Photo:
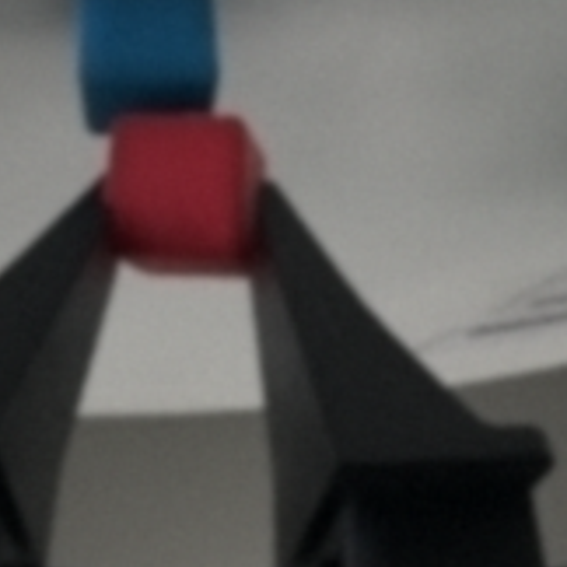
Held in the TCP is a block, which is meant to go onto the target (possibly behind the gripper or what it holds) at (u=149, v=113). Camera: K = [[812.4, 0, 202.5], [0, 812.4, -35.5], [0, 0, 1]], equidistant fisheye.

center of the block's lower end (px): (193, 134)
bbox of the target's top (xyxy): [79, 82, 219, 139]
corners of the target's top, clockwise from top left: (79, 85), (219, 82), (209, 136), (87, 139)
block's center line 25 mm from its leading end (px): (183, 262)
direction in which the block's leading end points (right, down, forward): [0.07, -0.86, 0.50]
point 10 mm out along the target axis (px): (150, 161)
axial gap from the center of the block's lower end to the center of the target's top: 4.8 mm
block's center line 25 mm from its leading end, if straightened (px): (201, 260)
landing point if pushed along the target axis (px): (192, 112)
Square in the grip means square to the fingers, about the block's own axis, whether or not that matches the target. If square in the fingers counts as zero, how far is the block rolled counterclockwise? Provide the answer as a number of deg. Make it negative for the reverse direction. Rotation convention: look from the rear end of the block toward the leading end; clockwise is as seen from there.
15
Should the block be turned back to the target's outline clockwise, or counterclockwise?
clockwise
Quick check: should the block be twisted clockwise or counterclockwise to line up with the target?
clockwise
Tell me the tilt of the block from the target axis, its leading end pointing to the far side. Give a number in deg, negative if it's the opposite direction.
-5
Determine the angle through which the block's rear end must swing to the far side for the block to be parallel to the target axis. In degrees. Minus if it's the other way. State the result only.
-5
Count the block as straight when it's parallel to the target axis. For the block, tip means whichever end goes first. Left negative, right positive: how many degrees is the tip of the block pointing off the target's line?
7°
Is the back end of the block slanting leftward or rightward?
It slants leftward.
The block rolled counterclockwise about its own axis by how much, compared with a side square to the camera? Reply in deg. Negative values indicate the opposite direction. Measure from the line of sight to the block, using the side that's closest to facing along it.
16
